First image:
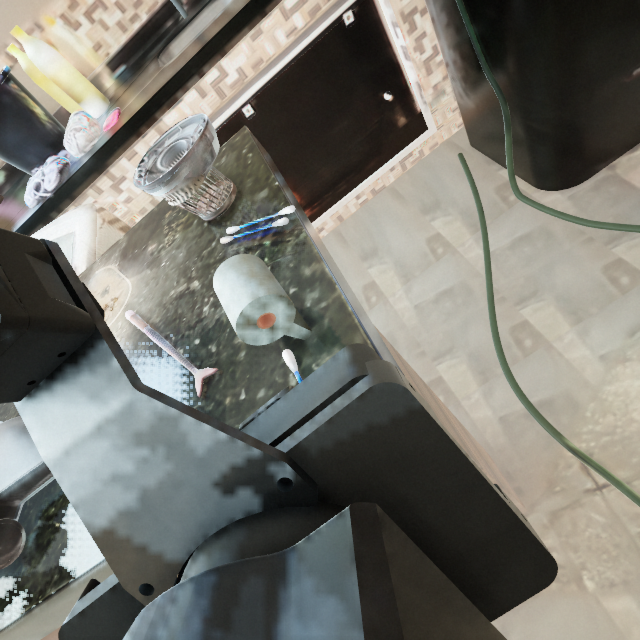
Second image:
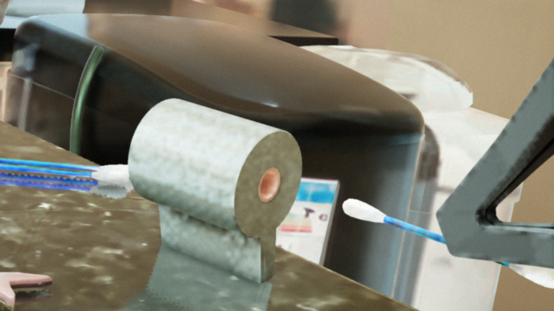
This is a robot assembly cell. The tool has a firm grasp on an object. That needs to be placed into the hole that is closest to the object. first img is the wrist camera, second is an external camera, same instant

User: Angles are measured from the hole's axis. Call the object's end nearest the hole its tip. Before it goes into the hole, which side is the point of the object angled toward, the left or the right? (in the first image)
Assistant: It's angled toward the right.
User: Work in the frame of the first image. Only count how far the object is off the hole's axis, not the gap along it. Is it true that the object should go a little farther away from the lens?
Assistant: Yes
